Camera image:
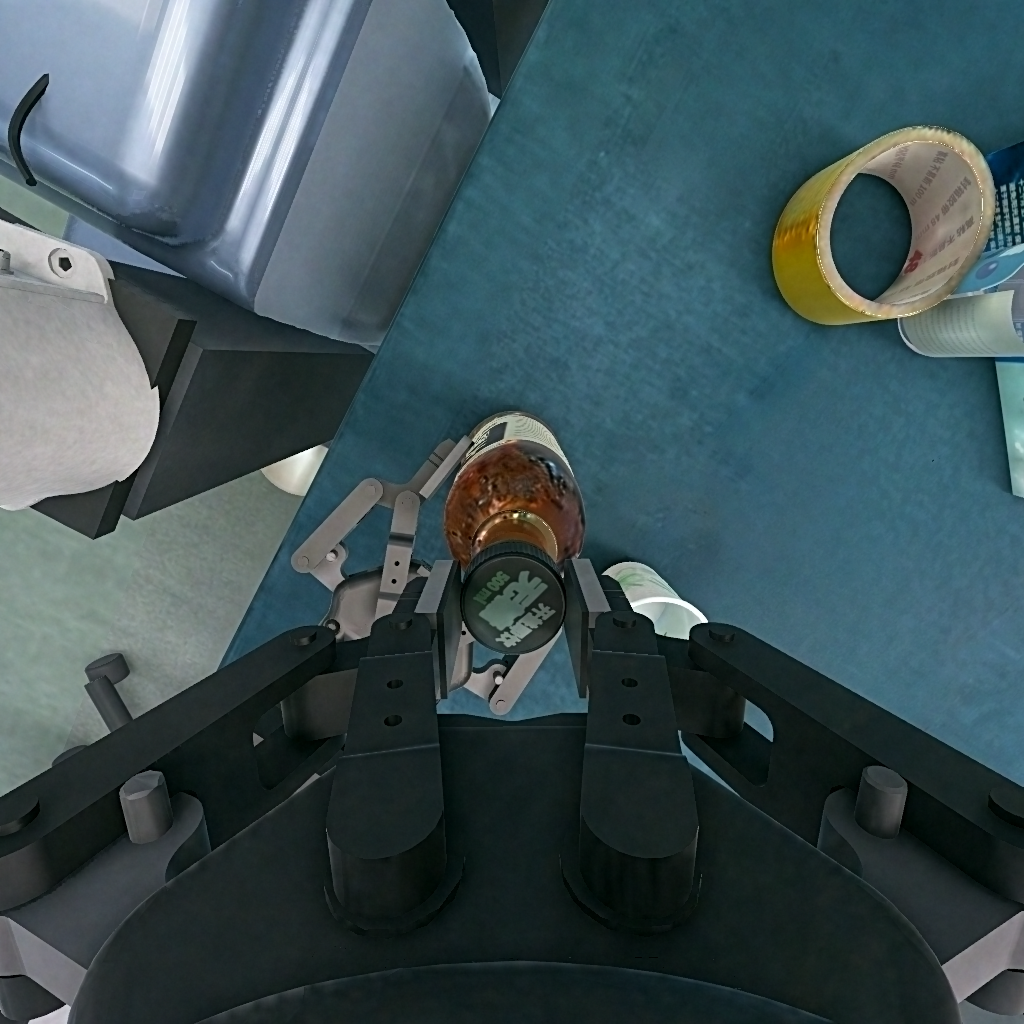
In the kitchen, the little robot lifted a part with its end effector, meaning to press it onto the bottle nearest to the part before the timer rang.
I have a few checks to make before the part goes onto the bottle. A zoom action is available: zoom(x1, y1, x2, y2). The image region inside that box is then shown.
zoom(420, 480, 610, 670)
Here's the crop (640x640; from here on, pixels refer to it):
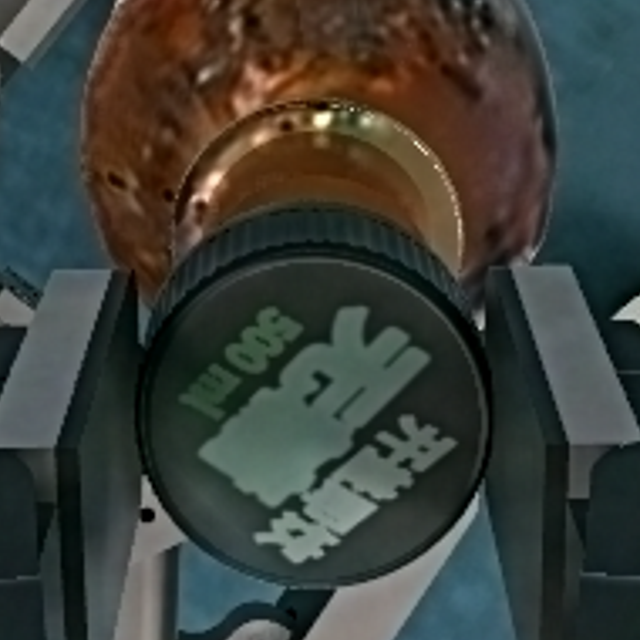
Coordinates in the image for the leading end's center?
(311, 363)
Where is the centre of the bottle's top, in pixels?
(317, 289)
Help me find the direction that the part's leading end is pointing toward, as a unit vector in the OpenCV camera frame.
[0.00, -0.16, 0.99]
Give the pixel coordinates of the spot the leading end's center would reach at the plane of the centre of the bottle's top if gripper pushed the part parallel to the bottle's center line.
(318, 267)
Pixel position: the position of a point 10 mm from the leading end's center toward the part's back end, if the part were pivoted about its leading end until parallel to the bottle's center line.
(307, 410)
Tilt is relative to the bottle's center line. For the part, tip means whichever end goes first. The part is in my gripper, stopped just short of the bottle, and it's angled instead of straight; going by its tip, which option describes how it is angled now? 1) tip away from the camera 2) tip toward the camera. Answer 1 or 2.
1
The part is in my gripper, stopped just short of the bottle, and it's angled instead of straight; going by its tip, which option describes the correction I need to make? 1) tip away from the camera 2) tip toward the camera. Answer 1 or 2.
2
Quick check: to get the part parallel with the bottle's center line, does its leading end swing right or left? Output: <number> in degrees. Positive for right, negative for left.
1.1
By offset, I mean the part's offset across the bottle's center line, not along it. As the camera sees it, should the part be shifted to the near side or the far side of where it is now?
the far side
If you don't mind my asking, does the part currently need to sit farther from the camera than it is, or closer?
farther
